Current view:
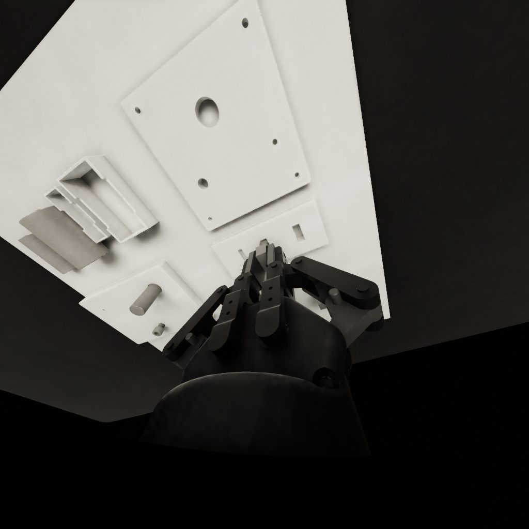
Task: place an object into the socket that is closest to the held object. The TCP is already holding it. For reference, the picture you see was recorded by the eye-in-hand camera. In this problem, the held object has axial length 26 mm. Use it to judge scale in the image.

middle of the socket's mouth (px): (265, 247)
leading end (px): (265, 247)
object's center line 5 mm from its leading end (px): (265, 250)
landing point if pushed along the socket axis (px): (265, 247)

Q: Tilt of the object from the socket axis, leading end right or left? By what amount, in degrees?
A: Can't tell exactly from this view: probably between 17° left and 12° right. A closer look or another angle would help.

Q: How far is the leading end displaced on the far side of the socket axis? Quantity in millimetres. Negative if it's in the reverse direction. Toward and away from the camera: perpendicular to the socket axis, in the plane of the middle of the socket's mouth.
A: -0.2

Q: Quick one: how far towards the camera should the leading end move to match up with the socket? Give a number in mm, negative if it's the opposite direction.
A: -0.2

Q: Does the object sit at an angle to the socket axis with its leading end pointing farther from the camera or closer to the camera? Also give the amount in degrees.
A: Unclear from this view: somewhere between 13° closer and 20° farther. I'd look again from closer, or from another side.
